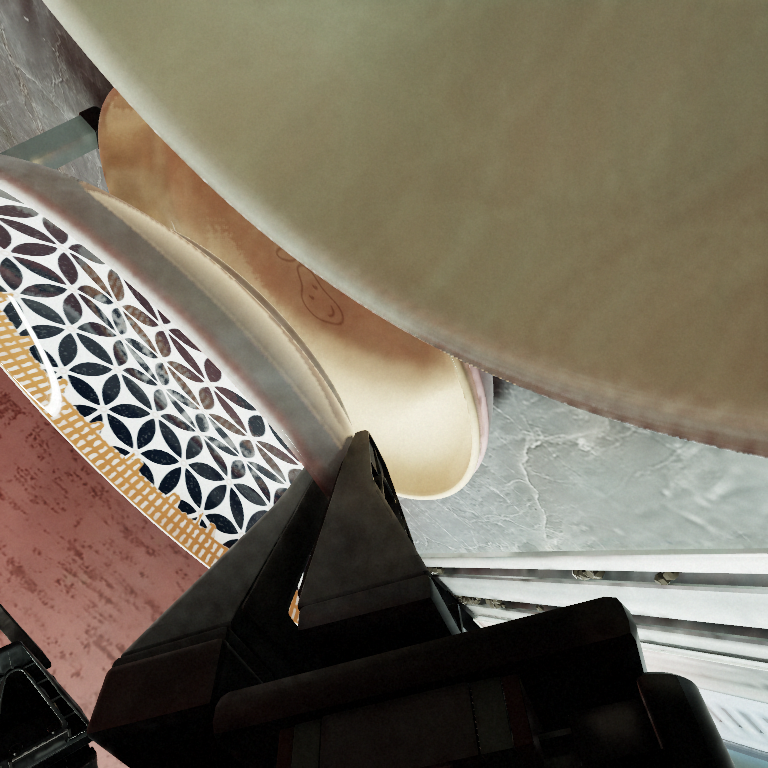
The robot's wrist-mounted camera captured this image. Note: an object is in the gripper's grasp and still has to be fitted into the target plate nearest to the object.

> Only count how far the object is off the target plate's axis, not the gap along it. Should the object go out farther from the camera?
Yes
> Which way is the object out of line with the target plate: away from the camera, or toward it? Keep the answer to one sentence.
It is out of line toward the camera.
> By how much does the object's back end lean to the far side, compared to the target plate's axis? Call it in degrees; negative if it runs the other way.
-5
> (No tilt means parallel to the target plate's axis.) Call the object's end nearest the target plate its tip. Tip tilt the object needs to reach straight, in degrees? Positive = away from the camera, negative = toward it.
-5°
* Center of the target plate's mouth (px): (273,327)
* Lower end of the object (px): (221,369)
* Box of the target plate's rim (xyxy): [101, 85, 470, 494]
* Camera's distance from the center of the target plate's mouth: 25.5 cm
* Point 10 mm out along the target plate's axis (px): (256,342)
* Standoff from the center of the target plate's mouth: 31.5 mm
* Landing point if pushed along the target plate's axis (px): (281,318)
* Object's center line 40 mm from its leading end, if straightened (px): (134,445)
